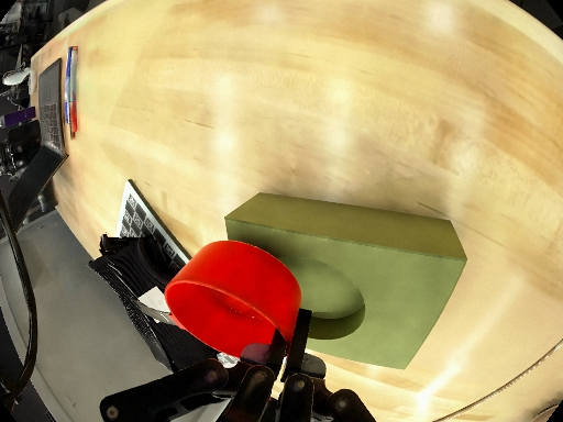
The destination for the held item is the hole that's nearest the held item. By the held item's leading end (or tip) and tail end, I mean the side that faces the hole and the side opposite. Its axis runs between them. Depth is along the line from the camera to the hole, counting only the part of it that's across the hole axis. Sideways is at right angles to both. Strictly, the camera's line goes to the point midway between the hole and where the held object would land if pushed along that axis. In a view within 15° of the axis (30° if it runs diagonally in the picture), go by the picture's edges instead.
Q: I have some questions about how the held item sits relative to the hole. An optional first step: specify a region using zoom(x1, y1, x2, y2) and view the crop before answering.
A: zoom(160, 110, 450, 400)
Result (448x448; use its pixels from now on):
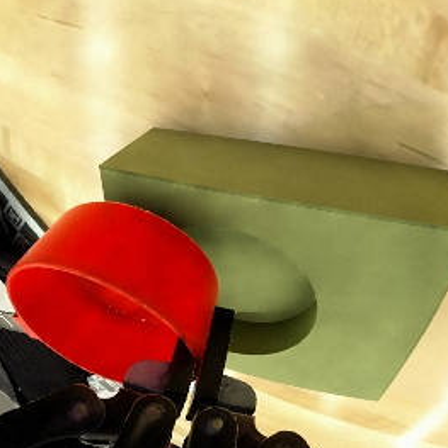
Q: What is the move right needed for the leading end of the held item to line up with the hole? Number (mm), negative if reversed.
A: 38.1
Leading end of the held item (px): (133, 269)
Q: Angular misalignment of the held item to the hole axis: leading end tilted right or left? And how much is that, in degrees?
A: Left, 9°
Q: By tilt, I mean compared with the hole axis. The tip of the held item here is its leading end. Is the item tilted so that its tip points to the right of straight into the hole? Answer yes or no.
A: no
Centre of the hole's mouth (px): (226, 300)
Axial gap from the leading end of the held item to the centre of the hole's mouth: 8.8 mm
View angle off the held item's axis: 54°
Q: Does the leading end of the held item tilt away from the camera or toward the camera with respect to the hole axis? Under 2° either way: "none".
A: none
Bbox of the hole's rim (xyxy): [146, 225, 317, 354]
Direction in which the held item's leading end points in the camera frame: [0.27, -0.49, 0.83]
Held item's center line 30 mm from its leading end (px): (101, 328)
